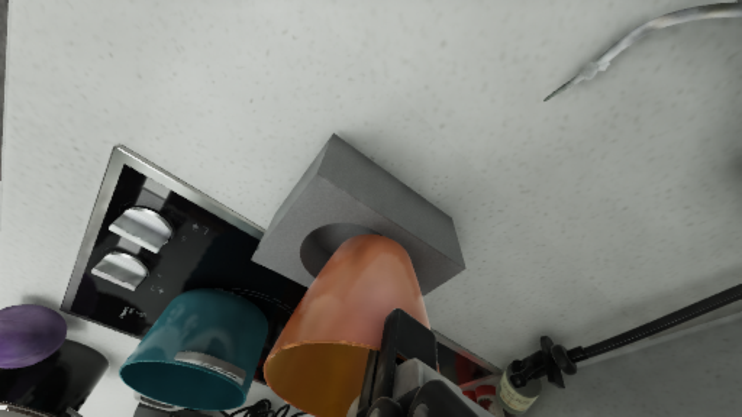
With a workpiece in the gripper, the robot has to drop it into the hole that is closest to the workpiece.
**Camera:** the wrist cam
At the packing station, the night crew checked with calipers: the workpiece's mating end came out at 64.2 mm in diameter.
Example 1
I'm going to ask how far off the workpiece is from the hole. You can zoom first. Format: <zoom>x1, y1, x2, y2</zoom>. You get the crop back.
<zoom>220, 110, 510, 400</zoom>
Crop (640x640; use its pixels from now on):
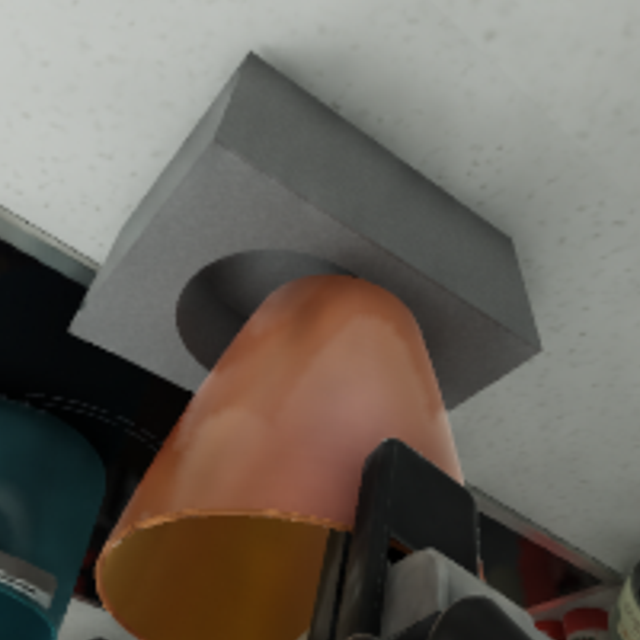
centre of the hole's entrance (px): (281, 330)
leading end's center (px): (337, 336)
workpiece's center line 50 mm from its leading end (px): (311, 489)
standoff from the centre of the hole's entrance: 2 mm
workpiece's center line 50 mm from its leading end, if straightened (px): (327, 495)
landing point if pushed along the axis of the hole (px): (337, 330)
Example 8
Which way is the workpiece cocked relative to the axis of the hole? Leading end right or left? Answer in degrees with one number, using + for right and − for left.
+5
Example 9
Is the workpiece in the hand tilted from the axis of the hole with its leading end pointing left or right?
right
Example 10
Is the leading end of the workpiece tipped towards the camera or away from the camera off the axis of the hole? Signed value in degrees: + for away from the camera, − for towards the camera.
+2
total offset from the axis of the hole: 17 mm
